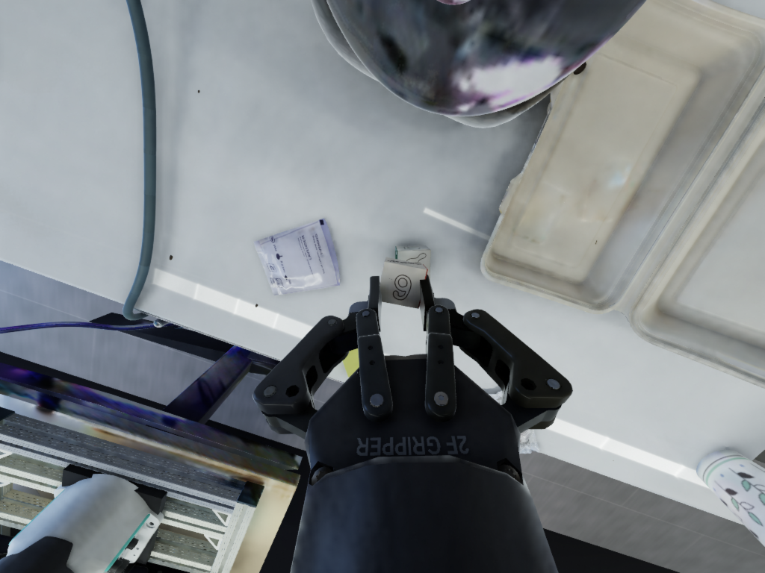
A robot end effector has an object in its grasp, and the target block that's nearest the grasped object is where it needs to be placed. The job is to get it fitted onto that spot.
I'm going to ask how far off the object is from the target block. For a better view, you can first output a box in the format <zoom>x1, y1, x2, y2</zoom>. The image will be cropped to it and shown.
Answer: <zoom>340, 210, 460, 330</zoom>
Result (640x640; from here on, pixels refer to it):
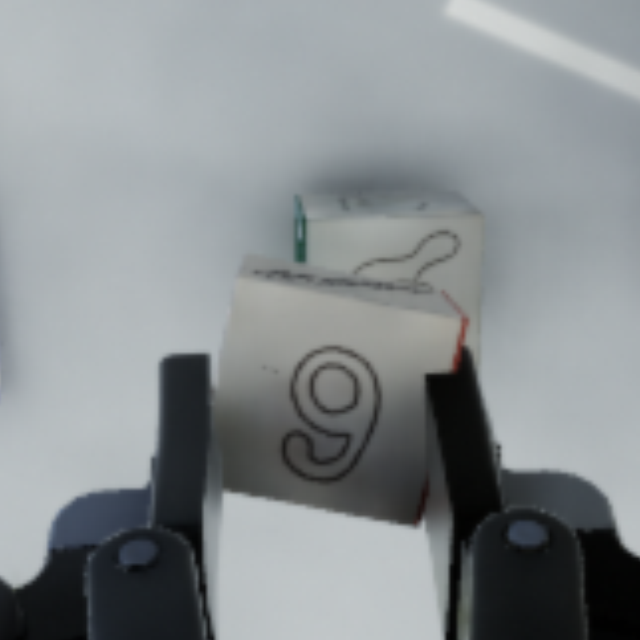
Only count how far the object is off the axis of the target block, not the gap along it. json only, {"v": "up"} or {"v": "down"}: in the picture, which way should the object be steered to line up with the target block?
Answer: {"v": "up"}
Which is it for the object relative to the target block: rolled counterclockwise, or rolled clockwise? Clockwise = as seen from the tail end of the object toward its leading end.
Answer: clockwise
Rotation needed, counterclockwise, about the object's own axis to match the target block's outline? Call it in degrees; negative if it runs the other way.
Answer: +12.2
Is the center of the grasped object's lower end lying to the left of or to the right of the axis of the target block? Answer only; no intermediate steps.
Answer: left
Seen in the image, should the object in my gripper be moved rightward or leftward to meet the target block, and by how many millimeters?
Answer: Rightward, 13.8 mm
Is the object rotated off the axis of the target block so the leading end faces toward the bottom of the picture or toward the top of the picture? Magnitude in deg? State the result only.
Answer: 5.7 deg down
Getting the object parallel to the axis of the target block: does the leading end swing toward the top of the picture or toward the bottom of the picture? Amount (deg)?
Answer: 5.7 deg up
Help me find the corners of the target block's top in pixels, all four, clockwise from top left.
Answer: [301, 217], [485, 212], [480, 381], [303, 384]
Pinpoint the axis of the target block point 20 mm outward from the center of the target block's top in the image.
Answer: [404, 327]
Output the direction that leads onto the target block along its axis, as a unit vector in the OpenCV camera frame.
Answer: [0.02, -0.29, 0.96]
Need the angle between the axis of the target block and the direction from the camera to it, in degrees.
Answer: 13.9
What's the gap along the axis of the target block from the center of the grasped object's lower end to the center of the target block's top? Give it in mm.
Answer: Can't tell exactly from nearly end-on: about 26 to 51 mm. A look from the side would help.
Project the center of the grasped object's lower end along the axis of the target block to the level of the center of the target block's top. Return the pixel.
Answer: [313, 311]
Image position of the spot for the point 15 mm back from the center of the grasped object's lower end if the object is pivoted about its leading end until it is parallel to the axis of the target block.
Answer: [329, 393]
